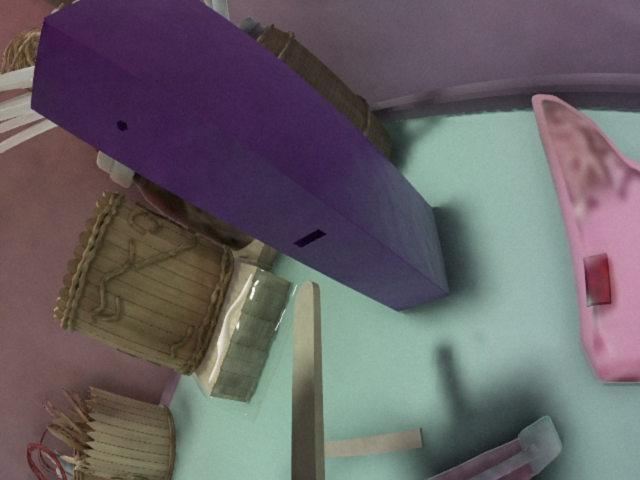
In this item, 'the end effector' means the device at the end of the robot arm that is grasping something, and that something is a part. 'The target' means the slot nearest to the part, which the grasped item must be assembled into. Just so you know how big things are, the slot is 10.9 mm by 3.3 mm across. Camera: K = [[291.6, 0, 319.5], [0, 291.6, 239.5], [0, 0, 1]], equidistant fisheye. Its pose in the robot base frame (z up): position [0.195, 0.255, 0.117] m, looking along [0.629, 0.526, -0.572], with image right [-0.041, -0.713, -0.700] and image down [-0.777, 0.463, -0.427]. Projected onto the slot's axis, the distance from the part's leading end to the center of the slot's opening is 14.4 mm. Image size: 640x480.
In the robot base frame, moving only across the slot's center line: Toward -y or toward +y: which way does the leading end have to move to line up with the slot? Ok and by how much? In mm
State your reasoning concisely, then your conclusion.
Move to the right ≈ -0.2 mm, along [-0.08, -0.66, -0.75]
Move further from the camera ≈ 0.1 mm, along [0.09, 0.75, -0.66]
y: -0.2 × -0.66 + 0.1 × 0.75 = 0.2 mm
Answer: +y, 0.2 mm
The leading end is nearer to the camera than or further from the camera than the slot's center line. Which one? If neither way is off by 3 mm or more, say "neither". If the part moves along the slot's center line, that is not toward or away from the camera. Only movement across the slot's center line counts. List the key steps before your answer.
Leading end at [306, 283], slot at [309, 238]
Gap along the axis ≈ 14.4 mm
Pushed straight in, it lands at [310, 238]
Its miss has a component of 0.1 px nearer to the camera
Scale that way ≈ 1.94 px/mm
Offset = 0.1 / 1.94 = 0.1 mm
Answer: neither
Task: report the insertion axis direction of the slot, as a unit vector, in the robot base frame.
[0.99, -0.12, 0.00]
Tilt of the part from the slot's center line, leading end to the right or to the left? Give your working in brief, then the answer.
Leading end at [306, 283]
30 mm back along its center line: [306, 396]
If it were straight, that would be at [298, 399]
The difference has a component of 7.1 px to the right
At about 4.53 px/mm, that's 7.1 / 4.53 = 1.6 mm
Its tail end leans asin(1.6 / 30) = 3° that way, so its leading end points to the left
Answer: Left
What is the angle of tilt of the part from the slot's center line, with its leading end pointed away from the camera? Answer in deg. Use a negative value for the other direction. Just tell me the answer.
9
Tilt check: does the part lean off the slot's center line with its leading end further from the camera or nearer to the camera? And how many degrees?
Further, 9 degrees
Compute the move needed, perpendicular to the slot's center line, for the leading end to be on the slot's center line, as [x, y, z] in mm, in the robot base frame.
[0.0, 0.2, 0.1]
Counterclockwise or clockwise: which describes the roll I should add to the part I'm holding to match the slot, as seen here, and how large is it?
Clockwise, 13°.
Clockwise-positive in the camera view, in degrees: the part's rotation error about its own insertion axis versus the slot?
-13°
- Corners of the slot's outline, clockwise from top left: [292, 243], [318, 229], [326, 234], [300, 247]
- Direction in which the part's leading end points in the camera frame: [-0.02, -0.73, 0.68]
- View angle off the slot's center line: 56 degrees
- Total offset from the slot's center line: 0.2 mm
